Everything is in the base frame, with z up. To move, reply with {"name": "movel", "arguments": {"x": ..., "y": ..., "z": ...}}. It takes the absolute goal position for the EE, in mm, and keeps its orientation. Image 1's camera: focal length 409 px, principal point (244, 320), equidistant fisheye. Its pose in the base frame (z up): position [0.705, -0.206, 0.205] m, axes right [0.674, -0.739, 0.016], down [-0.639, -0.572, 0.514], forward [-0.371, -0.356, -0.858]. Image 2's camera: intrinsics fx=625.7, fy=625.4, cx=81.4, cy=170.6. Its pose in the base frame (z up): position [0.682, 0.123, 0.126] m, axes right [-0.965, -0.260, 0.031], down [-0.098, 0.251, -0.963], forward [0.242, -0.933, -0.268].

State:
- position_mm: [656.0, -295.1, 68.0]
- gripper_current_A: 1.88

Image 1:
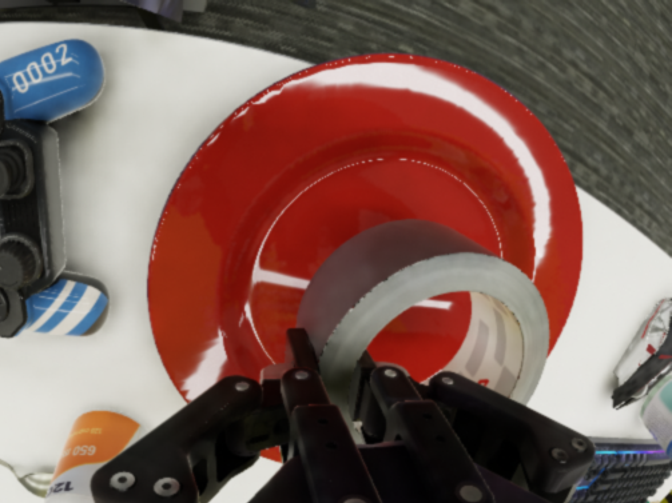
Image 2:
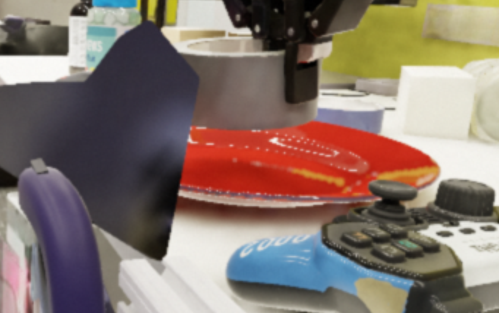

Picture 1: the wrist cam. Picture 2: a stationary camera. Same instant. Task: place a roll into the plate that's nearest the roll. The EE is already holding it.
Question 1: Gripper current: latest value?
1.88 A
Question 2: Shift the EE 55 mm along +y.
{"name": "movel", "arguments": {"x": 656.0, "y": -240.1, "z": 68.0}}
